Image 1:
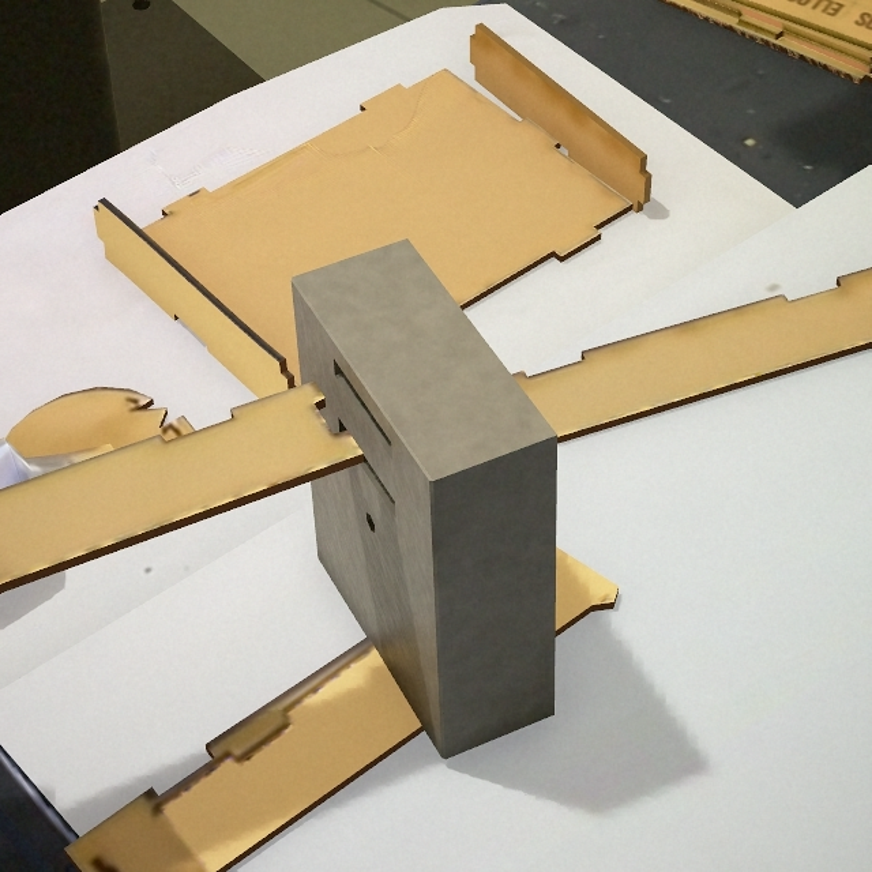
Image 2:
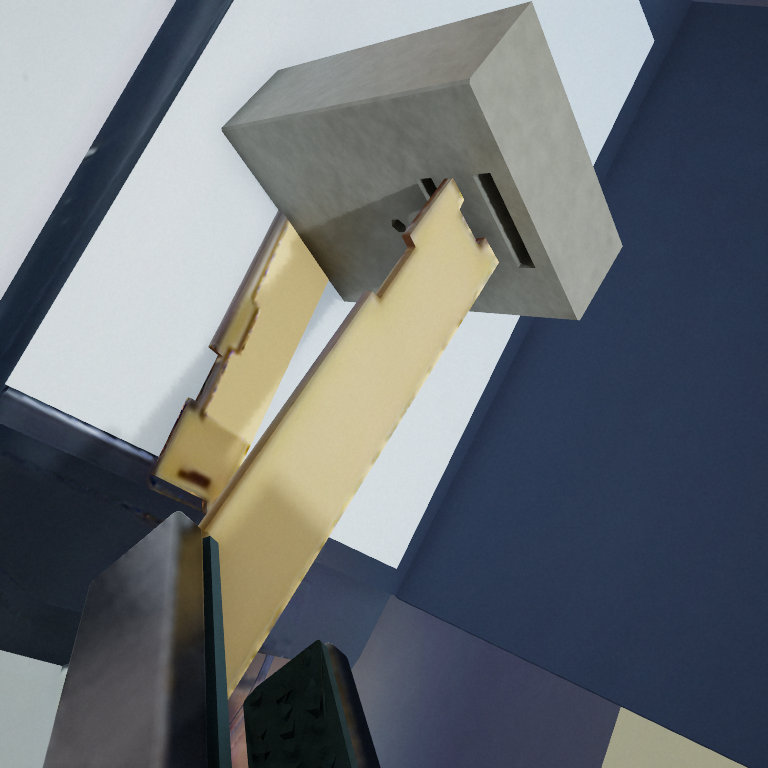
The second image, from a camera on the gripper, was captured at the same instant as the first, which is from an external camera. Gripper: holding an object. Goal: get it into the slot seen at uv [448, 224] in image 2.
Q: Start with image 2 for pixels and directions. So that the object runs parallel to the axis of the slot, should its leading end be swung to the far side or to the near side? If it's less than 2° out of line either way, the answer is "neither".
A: neither
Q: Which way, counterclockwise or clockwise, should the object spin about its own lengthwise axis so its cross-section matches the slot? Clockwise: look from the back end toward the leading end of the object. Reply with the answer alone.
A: clockwise
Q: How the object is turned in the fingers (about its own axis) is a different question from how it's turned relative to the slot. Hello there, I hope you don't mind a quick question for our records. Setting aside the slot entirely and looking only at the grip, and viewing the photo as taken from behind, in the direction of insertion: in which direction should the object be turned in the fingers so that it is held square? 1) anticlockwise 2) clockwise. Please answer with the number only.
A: 1
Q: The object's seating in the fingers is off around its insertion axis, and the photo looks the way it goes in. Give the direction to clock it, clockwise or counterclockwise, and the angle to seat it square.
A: counterclockwise, 11°
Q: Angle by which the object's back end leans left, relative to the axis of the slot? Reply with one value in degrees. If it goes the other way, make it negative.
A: -1
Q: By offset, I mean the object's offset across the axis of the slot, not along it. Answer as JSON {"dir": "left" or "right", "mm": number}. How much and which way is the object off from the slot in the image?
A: {"dir": "right", "mm": 4.3}
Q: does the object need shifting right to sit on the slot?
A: no
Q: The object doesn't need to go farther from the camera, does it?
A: Yes, it does.
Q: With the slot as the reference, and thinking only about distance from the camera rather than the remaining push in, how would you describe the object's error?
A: Closer to the camera than the target
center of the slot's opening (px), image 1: (366, 466)
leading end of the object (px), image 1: (339, 420)
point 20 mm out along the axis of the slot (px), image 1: (277, 499)
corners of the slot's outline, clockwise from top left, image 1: (338, 416), (394, 501), (396, 518), (339, 433)
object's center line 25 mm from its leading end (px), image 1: (226, 459)
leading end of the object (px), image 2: (473, 221)
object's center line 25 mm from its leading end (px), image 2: (420, 300)
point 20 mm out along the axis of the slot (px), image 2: (406, 282)
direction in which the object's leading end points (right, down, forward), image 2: [0.50, -0.77, 0.40]
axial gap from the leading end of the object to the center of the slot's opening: 3.7 mm
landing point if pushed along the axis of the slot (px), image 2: (480, 210)
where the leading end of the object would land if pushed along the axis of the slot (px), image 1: (355, 414)
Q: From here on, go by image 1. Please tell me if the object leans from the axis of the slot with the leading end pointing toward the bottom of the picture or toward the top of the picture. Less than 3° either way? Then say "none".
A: none
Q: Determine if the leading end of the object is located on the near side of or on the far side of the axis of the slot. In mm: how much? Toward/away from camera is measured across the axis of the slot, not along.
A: 5.9 mm to the near side
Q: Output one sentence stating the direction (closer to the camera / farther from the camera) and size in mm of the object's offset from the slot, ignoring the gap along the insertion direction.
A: The object is 5.9 mm closer to the camera.
